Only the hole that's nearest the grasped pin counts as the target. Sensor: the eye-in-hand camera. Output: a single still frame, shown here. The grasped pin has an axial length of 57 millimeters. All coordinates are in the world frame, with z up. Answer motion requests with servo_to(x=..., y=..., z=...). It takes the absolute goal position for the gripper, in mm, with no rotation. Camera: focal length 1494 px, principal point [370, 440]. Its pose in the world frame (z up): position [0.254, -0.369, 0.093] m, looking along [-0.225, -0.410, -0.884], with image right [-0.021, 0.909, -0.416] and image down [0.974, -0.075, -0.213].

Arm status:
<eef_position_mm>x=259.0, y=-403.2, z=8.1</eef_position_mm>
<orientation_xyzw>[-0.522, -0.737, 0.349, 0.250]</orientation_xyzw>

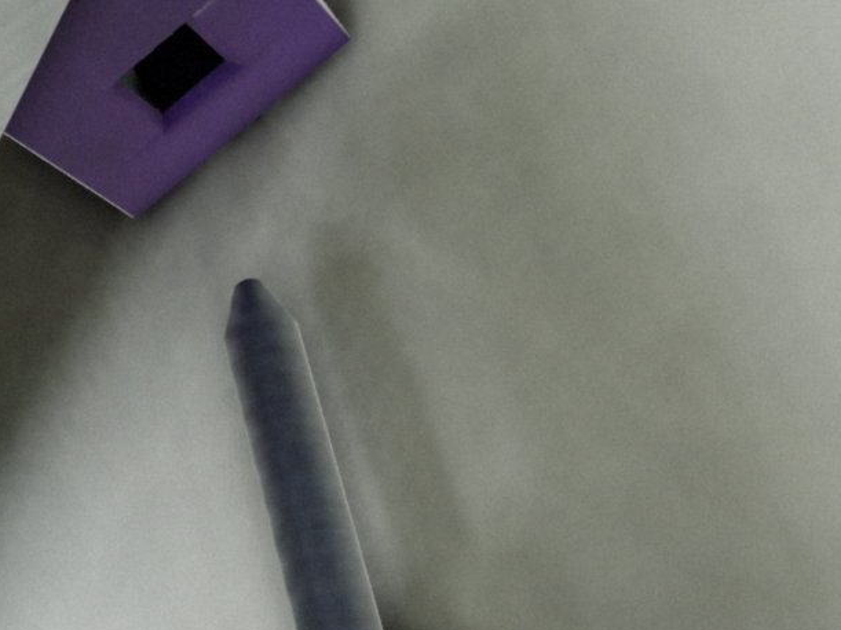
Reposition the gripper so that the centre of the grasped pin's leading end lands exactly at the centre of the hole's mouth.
servo_to(x=242.1, y=-410.2, z=7.2)
